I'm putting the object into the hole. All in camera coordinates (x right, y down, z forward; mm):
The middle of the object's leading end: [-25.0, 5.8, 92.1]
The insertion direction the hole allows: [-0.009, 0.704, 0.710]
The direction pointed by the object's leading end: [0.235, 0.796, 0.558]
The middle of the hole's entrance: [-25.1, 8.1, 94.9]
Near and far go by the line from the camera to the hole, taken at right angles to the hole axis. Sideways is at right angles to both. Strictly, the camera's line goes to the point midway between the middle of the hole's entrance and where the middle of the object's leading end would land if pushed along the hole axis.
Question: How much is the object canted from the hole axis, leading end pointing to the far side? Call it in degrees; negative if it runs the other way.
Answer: -15
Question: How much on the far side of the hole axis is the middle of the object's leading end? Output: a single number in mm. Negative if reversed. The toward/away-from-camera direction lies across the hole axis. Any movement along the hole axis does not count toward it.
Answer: 0
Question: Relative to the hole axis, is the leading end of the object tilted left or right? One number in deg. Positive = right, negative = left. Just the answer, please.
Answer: 9
